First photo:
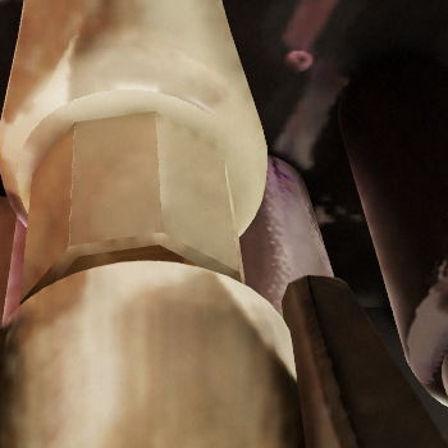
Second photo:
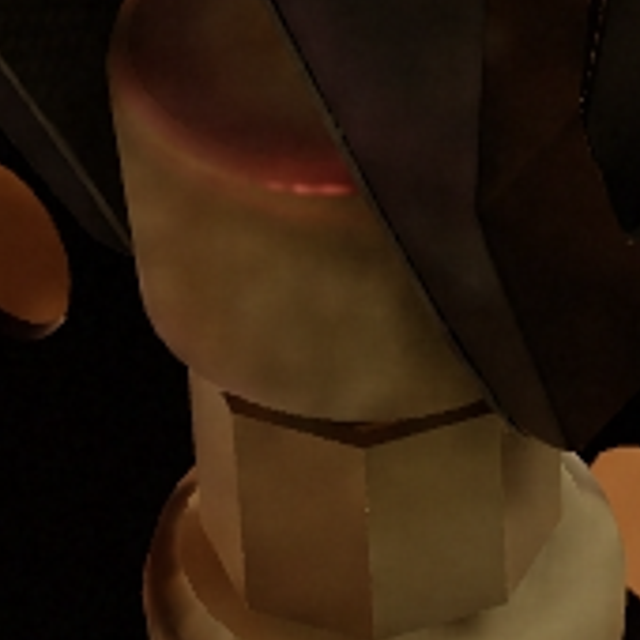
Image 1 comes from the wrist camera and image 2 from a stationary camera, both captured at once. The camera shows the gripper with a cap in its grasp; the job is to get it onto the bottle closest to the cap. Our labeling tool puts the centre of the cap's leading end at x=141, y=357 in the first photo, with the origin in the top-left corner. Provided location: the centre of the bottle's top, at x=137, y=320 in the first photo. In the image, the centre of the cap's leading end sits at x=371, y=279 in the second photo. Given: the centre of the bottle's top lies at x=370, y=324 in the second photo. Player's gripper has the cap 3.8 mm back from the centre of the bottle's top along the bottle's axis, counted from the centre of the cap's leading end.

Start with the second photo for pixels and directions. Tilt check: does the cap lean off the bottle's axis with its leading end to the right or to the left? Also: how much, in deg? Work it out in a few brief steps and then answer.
Leading end at x=371, y=279
10 mm back along its center line: x=358, y=156
If it were straight, that would be at x=364, y=152
The difference has a component of 5.4 px to the left
At about 16.84 px/mm, that's 5.4 / 16.84 = 0.3 mm
Its back end leans asin(0.3 / 10) = 2° that way, so its leading end points to the right
So: Right, 2°

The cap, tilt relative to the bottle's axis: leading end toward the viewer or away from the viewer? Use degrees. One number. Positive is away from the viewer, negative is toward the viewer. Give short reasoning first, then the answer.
If it were straight, the cap would be seen about 49° from end-on
It's seen about 48° from end-on
Its back end leans 49 - 48 = 1° toward the viewer, so its leading end points away from the viewer
So: 1

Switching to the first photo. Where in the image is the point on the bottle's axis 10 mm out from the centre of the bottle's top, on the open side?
x=140, y=422

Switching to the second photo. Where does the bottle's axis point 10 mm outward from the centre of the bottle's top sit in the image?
x=363, y=198

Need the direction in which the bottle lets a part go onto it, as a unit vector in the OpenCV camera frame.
[0.06, 0.75, 0.66]

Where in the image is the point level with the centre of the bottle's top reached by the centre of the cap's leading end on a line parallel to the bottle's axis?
x=373, y=326

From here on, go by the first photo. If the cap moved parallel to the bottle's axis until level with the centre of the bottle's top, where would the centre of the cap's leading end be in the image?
x=140, y=321
